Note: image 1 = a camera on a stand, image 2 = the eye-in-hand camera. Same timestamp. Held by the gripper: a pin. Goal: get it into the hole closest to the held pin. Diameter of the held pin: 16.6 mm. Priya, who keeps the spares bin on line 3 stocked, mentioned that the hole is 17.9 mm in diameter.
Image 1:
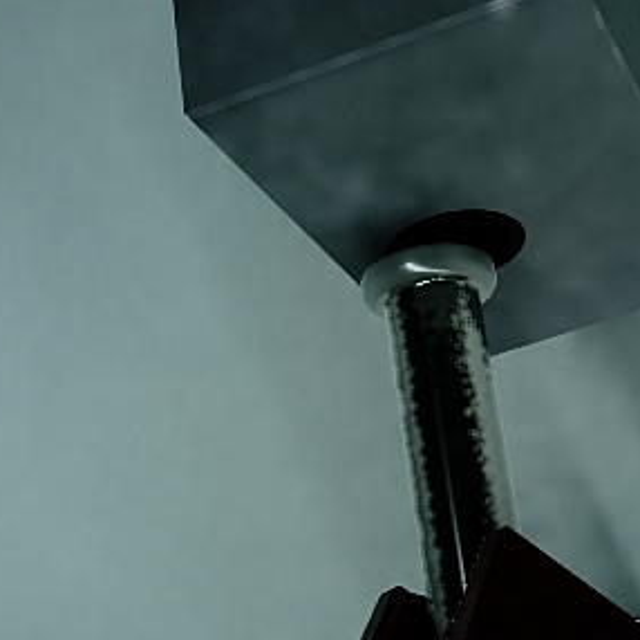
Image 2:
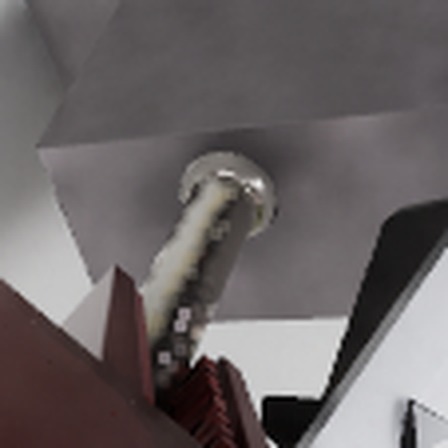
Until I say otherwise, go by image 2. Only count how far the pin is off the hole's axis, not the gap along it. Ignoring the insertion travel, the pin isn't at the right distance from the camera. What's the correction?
Move it farther from the camera.

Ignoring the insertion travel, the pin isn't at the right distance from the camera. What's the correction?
Move it farther from the camera.

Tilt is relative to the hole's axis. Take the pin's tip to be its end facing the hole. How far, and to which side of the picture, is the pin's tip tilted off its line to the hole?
3.6° to the right

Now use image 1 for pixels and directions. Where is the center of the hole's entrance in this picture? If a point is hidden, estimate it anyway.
[455, 247]

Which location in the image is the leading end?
[426, 270]

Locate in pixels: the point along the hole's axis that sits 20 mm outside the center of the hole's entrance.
[482, 392]

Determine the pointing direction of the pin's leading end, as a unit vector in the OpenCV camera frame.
[-0.16, -0.89, 0.43]

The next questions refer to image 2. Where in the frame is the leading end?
[230, 190]

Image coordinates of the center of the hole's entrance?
[228, 197]

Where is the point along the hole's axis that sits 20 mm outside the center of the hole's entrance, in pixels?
[201, 271]

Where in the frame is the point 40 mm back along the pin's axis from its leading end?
[155, 346]

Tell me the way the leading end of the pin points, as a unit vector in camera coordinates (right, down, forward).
[0.35, -0.60, 0.72]

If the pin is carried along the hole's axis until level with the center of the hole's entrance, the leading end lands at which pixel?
[234, 180]

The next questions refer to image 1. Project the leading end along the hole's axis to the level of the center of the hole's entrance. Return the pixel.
[423, 249]
